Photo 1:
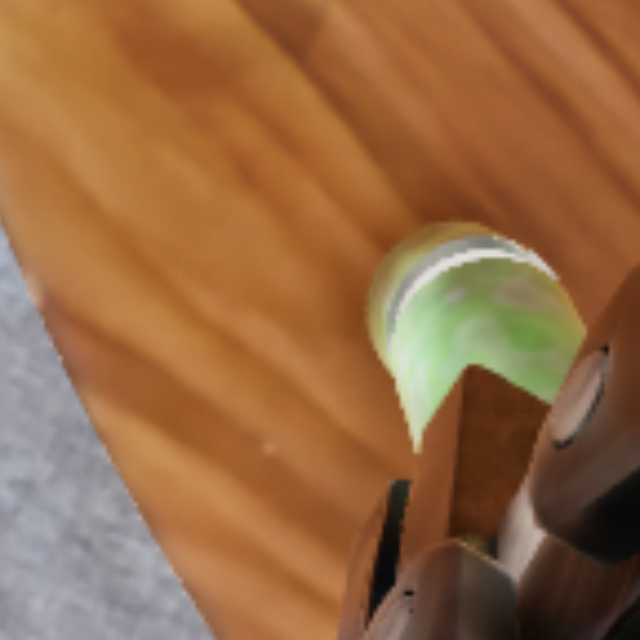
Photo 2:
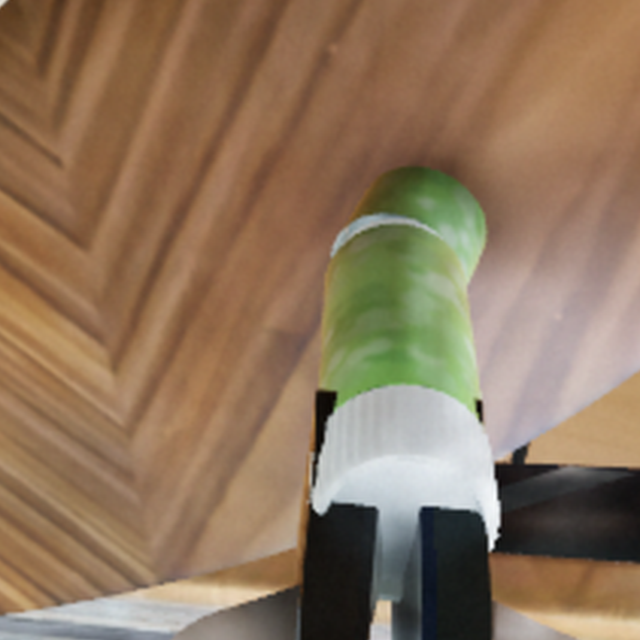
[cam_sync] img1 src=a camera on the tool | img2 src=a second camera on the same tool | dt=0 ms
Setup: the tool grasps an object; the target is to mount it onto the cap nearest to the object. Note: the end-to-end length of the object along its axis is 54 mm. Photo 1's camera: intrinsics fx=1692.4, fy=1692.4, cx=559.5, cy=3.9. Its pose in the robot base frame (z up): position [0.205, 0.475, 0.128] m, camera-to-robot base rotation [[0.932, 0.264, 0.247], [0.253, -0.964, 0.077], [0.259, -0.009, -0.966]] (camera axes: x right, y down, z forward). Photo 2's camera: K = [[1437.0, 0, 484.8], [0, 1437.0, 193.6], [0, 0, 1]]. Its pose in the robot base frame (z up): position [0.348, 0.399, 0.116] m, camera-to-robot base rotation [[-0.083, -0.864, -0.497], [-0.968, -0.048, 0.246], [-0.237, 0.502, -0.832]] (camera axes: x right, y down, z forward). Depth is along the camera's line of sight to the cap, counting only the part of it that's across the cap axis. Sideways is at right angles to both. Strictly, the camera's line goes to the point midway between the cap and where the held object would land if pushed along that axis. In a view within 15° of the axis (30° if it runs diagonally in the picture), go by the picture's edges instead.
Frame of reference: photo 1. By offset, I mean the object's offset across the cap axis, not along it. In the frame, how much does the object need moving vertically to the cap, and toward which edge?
0.7 mm, toward the bottom edge

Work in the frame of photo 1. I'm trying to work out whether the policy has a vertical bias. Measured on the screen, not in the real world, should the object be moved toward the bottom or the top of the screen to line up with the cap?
Bottom

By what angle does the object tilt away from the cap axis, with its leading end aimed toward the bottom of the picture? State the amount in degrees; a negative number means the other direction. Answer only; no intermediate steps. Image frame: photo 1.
-18.4
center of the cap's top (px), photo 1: (470,321)
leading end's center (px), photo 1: (475,320)
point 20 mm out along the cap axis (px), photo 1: (518,360)
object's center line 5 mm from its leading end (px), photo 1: (486,346)
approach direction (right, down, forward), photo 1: [-0.26, 0.01, 0.97]
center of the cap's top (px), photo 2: (406,253)
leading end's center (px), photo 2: (394,270)
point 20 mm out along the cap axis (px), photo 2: (360,341)
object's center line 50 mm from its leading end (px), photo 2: (398,505)
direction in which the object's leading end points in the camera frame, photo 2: [-0.06, -0.42, 0.90]
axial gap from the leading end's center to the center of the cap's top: 3.6 mm
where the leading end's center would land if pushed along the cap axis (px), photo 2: (402,255)
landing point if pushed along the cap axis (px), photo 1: (468,314)

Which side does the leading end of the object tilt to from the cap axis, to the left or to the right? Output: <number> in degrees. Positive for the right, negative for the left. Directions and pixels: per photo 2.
-13.1

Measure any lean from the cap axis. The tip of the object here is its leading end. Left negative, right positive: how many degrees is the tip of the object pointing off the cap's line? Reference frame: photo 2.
-13.1°

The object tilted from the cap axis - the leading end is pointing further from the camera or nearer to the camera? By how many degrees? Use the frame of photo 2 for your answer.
further, 13.1°
